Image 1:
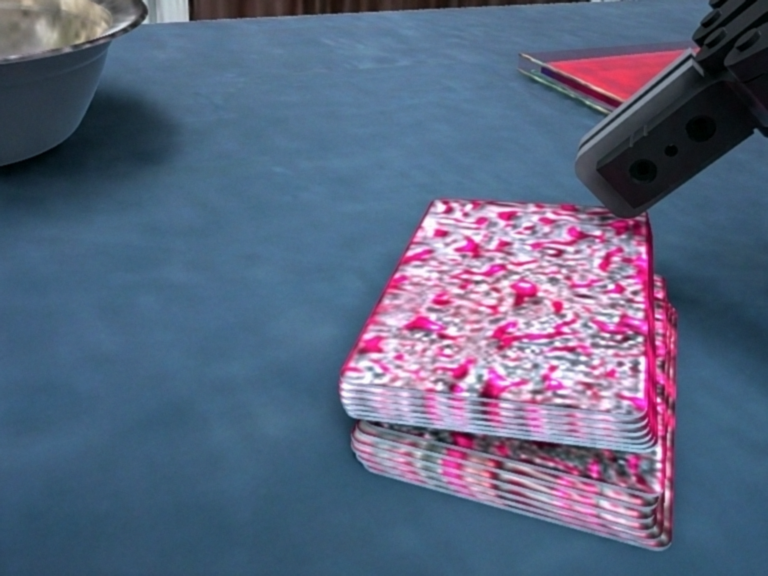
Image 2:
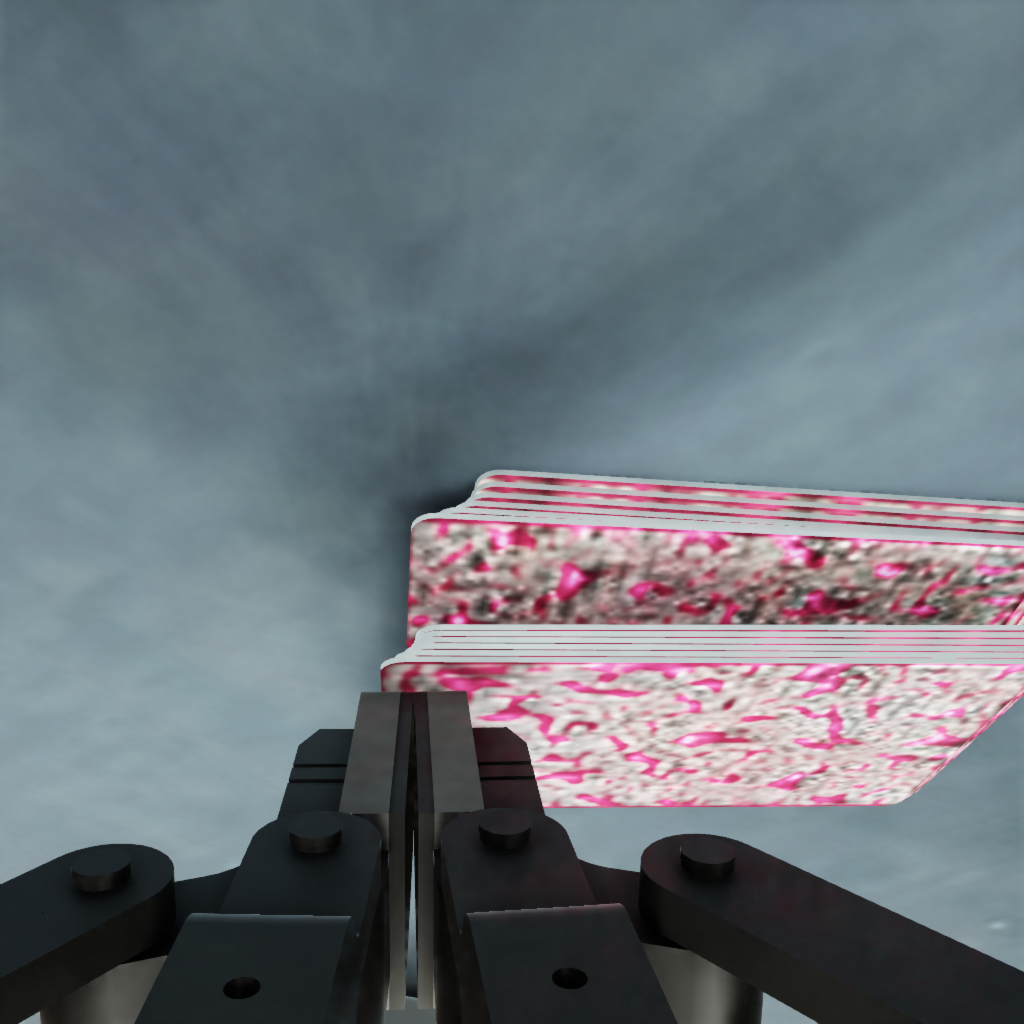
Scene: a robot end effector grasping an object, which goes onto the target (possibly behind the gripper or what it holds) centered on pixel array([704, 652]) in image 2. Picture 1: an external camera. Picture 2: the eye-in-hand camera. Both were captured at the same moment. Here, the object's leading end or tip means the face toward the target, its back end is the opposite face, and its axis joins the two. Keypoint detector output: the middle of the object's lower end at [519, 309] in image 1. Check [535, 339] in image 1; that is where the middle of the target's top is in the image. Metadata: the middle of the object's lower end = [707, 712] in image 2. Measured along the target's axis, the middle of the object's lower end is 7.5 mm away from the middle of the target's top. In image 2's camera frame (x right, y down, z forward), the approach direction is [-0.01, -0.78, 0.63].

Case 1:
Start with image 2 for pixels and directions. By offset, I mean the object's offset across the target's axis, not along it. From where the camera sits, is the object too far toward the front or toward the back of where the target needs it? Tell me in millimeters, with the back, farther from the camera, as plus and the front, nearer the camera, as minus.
+5 mm
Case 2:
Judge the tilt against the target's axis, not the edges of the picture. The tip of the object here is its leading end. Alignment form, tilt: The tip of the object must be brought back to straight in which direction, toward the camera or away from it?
The tip must be brought back 7.5° away from the camera.
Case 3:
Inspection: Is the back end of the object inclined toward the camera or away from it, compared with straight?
The back end is inclined 7.5° away from the camera.
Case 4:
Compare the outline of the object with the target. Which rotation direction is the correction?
Clockwise
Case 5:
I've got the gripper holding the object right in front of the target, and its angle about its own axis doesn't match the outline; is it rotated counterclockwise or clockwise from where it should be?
It's rotated 2.4° counterclockwise from where it should be.
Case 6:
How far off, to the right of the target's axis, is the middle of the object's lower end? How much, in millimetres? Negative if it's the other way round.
-1
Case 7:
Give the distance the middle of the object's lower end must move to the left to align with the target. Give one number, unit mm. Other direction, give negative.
-1
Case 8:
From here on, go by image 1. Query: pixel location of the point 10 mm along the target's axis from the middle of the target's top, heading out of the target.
[542, 303]
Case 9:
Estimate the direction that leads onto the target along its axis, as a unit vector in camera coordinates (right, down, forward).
[-0.06, 0.86, 0.51]
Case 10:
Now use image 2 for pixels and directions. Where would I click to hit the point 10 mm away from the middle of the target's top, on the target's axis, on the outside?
[712, 710]
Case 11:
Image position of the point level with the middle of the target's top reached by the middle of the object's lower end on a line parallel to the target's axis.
[701, 669]
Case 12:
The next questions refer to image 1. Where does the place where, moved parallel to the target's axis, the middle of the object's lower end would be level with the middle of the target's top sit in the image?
[514, 336]
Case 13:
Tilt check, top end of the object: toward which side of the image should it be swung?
Right
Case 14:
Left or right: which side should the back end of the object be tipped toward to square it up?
Right
